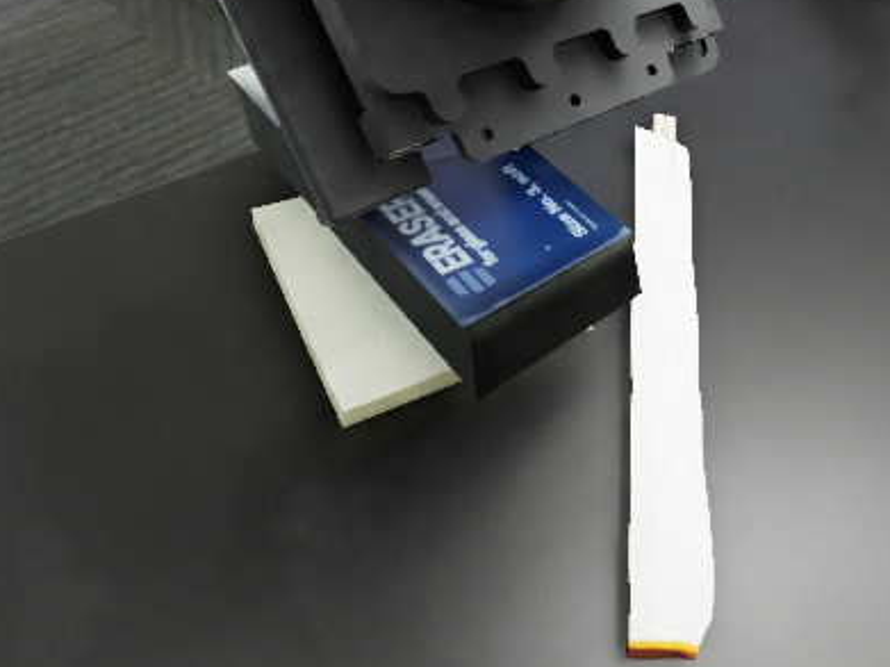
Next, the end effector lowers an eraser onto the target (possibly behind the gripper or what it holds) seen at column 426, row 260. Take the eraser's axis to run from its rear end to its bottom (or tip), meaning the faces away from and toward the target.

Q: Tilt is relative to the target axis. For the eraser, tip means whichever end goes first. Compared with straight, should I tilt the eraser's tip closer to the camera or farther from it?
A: Farther from the camera.
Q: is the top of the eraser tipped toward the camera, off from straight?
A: no
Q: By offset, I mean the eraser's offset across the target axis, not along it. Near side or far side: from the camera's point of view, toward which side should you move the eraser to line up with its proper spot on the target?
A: Near side
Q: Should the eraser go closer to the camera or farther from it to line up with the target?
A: Closer
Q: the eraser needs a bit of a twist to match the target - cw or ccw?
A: cw
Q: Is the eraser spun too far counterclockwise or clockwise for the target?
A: Counterclockwise
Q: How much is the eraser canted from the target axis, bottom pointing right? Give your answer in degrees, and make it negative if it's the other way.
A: +7
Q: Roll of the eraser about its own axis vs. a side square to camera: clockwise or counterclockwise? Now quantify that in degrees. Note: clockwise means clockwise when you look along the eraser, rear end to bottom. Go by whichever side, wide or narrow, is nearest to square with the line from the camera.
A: Counterclockwise, 25°
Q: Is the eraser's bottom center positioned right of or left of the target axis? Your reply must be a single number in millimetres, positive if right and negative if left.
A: +3
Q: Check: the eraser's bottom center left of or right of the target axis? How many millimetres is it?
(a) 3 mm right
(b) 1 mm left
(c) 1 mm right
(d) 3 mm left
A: a
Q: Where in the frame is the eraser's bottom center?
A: (436, 213)
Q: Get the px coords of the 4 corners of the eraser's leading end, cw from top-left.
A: (252, 140), (407, 82), (645, 295), (478, 401)
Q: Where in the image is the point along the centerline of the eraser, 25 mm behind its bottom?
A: (426, 149)
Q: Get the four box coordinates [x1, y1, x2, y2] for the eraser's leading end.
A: [252, 82, 645, 401]
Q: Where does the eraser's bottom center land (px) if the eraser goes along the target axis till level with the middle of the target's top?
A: (436, 250)
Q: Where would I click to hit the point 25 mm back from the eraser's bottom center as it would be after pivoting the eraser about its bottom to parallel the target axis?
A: (437, 152)
